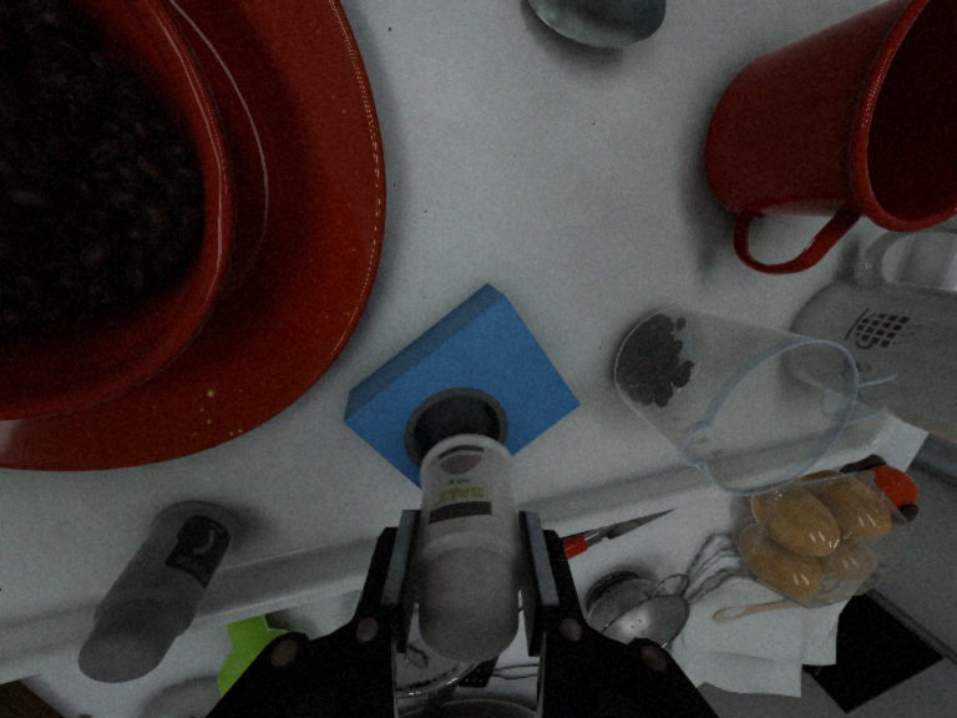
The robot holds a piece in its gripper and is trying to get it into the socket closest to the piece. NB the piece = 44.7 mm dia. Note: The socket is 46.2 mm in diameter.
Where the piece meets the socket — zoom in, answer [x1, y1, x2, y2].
[210, 298, 630, 718]
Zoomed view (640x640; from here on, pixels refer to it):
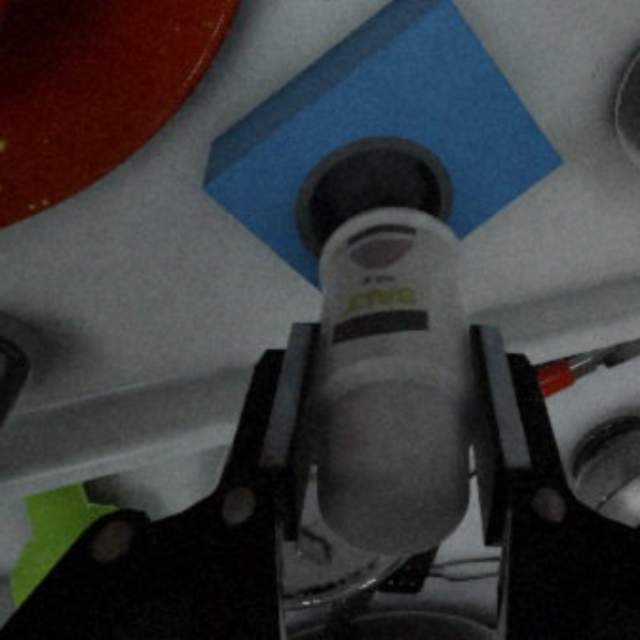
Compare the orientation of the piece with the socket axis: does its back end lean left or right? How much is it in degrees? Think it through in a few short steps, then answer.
Leading end at x=393, y=268
50 mm back along its center line: x=393, y=416
If it were straight, that would be at x=438, y=413
The difference has a component of 43.9 px left
At about 4.58 px/mm, that's 43.9 / 4.58 = 9.6 mm
Its back end leans asin(9.6 / 50) = 11° that way, so its leading end points right
=> Left, 11°
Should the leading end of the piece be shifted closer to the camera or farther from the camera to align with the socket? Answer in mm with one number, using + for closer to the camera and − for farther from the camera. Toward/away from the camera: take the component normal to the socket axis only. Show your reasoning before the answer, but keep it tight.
Leading end at x=393, y=268, socket at x=376, y=208
Gap along the axis ≈ 26.6 mm
Pushed straight in, it lands at x=377, y=218
Its miss has a component of 10.0 px farther from the camera
Scale that way ≈ 2.41 px/mm
Offset = 10.0 / 2.41 = 4.1 mm
=> 4.1
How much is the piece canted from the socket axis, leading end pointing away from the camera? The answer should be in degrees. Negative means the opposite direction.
3
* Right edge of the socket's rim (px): x=439, y=187
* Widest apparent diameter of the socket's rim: 135 px
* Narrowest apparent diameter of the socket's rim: 112 px
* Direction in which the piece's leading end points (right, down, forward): [-0.03, -0.36, 0.93]
